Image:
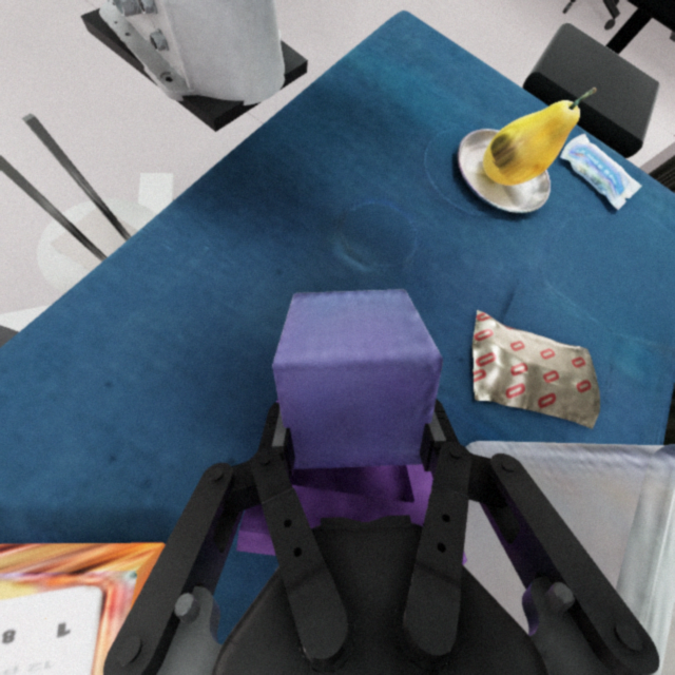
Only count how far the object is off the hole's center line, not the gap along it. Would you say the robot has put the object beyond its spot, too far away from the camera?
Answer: Yes

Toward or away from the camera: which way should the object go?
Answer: Toward the camera

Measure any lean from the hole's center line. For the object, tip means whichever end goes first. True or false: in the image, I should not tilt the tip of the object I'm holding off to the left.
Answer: False

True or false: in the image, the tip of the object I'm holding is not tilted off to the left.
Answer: True

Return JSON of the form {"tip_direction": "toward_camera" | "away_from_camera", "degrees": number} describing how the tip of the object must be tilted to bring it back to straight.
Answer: {"tip_direction": "toward_camera", "degrees": 7.8}

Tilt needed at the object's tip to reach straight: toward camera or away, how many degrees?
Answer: Toward, 7.8°

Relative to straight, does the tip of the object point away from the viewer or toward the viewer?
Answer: away
